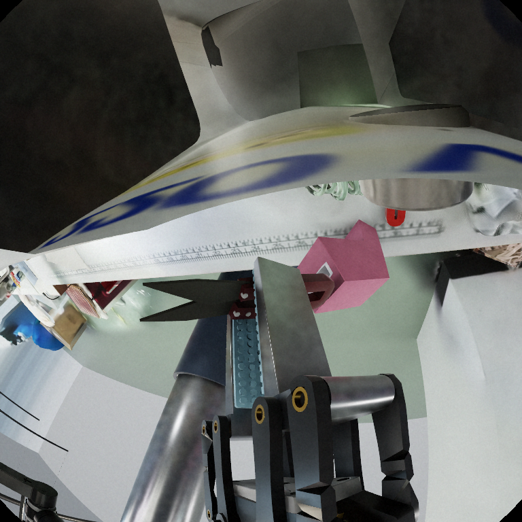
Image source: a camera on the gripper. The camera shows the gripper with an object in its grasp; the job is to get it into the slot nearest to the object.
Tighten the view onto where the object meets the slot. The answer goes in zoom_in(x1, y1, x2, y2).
zoom_in(170, 150, 400, 380)
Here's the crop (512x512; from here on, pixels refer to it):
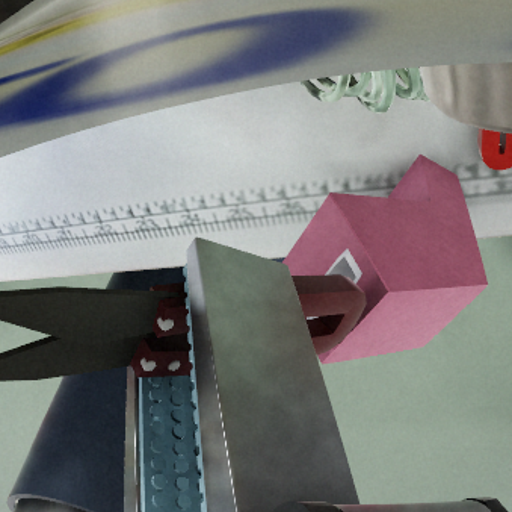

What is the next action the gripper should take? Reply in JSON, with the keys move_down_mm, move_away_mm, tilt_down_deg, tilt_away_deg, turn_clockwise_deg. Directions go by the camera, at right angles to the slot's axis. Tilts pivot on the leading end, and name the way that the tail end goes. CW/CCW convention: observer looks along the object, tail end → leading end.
{"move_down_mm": -7.1, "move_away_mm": 12.8, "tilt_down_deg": 0, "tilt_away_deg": 8, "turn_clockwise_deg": 13}

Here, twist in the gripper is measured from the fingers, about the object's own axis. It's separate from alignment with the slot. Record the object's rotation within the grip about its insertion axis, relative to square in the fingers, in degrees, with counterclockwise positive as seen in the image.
+14°

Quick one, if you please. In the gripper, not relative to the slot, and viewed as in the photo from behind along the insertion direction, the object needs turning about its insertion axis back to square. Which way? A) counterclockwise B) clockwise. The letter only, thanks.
B
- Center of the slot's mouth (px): (329, 291)
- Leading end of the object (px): (349, 313)
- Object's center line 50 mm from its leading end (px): (213, 327)
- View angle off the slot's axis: 49°
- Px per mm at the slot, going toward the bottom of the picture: 3.2
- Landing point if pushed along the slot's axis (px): (359, 312)
